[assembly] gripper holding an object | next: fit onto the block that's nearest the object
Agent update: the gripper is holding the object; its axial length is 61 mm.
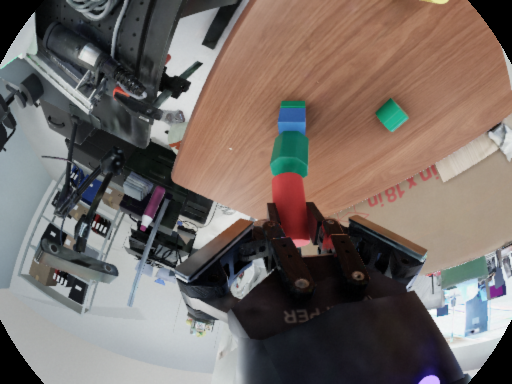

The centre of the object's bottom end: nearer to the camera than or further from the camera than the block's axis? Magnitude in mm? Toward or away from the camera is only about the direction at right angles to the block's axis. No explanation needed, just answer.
1.5 mm nearer
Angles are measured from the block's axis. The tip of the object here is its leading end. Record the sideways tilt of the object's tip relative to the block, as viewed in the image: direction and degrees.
Left, 10°
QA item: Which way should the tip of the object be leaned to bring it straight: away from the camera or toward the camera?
The tip should be leaned 6° away from the camera.
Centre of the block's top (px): [289, 170]
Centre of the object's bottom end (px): [287, 180]
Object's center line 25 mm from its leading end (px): [289, 204]
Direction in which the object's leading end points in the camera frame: [0.00, -0.88, 0.47]
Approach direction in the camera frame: [0.18, -0.82, 0.54]
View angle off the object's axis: 59°
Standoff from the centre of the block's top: 14.3 mm
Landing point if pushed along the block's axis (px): [288, 169]
